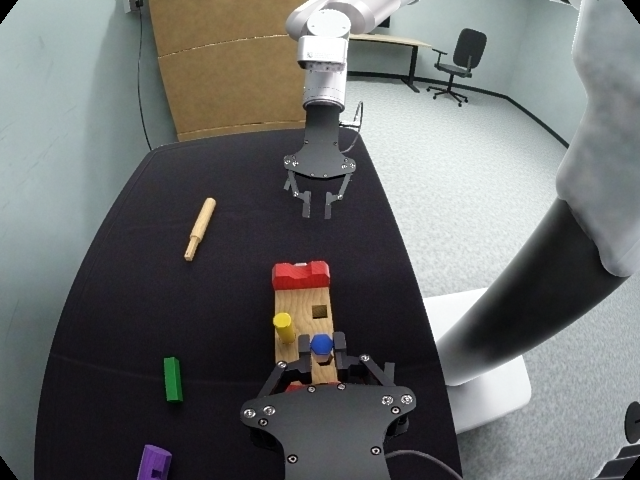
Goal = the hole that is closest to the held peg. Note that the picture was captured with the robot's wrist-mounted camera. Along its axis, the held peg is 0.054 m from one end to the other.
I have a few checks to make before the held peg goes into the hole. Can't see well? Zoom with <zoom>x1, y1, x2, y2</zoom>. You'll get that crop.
<zoom>270, 300, 370, 400</zoom>
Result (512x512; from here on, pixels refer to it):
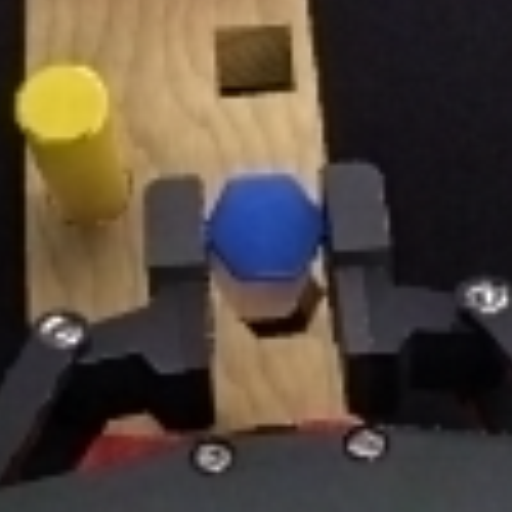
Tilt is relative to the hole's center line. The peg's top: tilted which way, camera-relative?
Toward the camera.
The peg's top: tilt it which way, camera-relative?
Away from the camera.
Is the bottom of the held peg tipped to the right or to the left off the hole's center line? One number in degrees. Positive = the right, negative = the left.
-1
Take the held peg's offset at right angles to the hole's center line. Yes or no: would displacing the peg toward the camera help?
No
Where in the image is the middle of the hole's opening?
(277, 297)
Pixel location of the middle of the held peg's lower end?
(261, 277)
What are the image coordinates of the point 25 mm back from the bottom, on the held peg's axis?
(262, 256)
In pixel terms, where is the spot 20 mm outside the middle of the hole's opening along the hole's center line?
(278, 267)
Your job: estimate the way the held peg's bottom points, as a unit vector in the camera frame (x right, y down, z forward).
[0.00, 0.53, 0.85]
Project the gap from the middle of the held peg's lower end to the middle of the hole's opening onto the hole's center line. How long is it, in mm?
Can't tell exactly from this far: about 0 to 25 mm. A closer look would settle it.
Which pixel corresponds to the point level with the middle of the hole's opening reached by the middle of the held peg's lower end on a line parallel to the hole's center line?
(260, 307)
